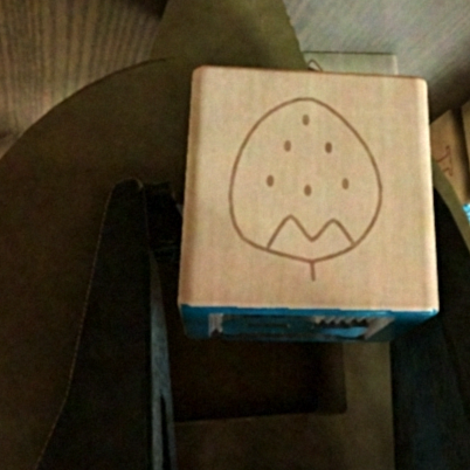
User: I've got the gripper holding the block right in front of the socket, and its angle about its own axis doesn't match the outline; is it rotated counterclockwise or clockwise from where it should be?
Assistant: It's rotated 4° clockwise from where it should be.
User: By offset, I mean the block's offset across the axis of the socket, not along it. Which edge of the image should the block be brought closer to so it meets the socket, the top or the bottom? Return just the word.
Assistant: bottom
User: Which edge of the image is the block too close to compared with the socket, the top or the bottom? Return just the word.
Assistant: top
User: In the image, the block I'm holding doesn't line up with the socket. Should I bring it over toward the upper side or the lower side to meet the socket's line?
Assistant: lower
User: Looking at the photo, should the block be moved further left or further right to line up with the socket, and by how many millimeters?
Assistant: Further left, 5.6 mm
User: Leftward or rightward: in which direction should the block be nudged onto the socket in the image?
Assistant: Leftward
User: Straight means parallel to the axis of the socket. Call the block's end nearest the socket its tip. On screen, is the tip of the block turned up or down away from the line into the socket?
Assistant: down
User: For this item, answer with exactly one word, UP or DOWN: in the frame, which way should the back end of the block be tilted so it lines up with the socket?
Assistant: DOWN
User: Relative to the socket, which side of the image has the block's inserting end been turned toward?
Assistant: Right
